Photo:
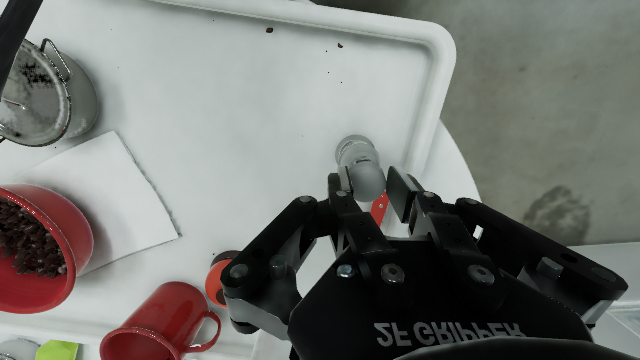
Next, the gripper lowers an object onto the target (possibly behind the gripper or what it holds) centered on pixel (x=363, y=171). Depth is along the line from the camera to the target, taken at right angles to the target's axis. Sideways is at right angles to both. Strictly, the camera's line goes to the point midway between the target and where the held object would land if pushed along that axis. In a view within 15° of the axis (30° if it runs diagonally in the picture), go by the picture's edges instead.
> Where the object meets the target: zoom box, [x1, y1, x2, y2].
[310, 140, 410, 240]
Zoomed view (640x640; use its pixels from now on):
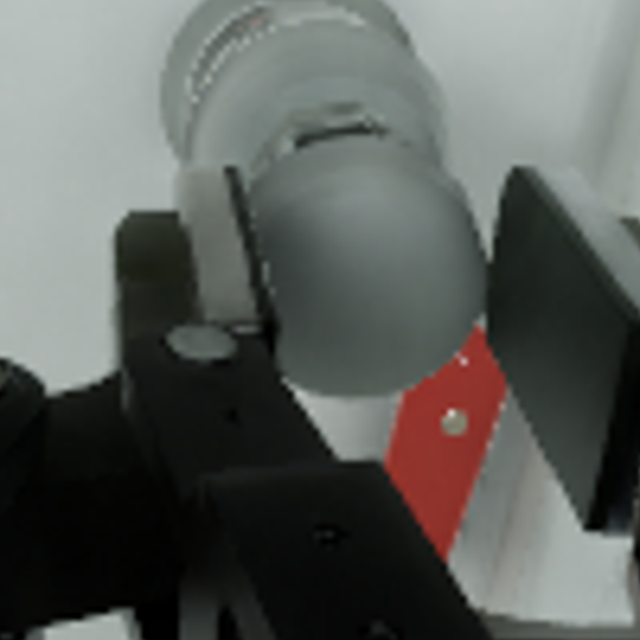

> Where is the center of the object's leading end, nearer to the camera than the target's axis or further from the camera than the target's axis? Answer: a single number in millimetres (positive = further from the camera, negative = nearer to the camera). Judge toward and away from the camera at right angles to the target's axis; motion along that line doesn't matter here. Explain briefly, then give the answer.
Leading end at (348, 261), target at (340, 199)
Gap along the axis ≈ 30.7 mm
Pushed straight on, it lands at (316, 189)
Its miss has a component of 19.4 px nearer to the camera
Scale that way ≈ 7.22 px/mm
Offset = 19.4 / 7.22 = 2.7 mm
So: -2.7

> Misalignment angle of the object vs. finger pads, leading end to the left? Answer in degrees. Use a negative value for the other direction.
0
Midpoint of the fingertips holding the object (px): (361, 248)
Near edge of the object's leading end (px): (295, 150)
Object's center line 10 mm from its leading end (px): (365, 297)
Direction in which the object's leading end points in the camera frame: [-0.02, -0.39, 0.92]
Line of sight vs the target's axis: 18°
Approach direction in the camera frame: [0.04, -0.31, 0.95]
